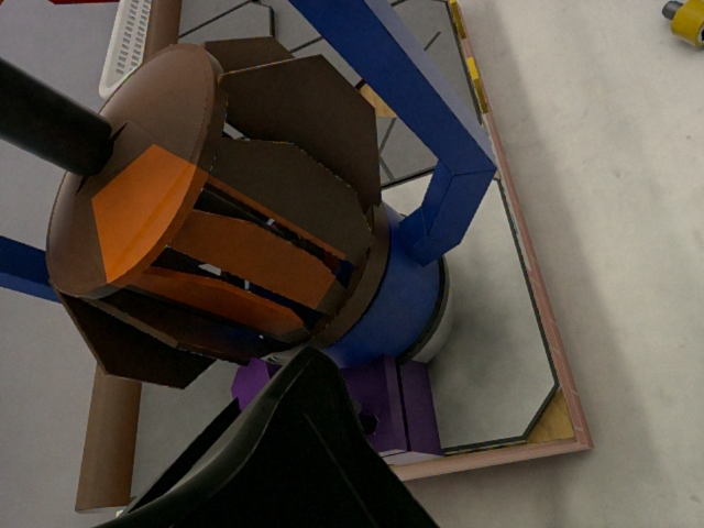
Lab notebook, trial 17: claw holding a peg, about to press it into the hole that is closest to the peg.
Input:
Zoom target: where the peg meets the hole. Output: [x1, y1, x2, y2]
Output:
[330, 360, 450, 480]
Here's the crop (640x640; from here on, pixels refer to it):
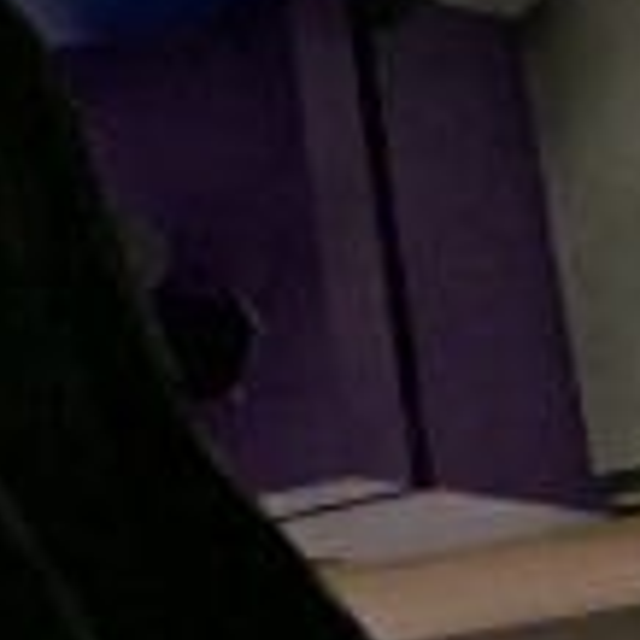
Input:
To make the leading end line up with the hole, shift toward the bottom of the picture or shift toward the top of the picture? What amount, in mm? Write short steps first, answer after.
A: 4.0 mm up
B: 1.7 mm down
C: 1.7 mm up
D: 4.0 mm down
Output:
Leading end at (151, 261), hole at (193, 339)
Gap along the axis ≈ 2.7 mm
Pushed straight in, it lands at (176, 267)
Its miss has a component of 67.0 px toward the top of the picture
Scale that way ≈ 16.57 px/mm
Offset = 67.0 / 16.57 = 4.0 mm
Answer: D
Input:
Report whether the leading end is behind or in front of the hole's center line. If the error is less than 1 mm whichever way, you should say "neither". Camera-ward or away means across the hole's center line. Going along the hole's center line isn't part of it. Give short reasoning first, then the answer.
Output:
Leading end at (151, 261), hole at (193, 339)
Gap along the axis ≈ 2.7 mm
Pushed straight in, it lands at (176, 267)
Its miss has a component of 30.4 px away from the viewer
Scale that way ≈ 13.02 px/mm
Offset = 30.4 / 13.02 = 2.3 mm
Answer: behind
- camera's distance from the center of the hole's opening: 17.9 cm
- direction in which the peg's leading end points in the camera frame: [0.60, 0.33, 0.73]
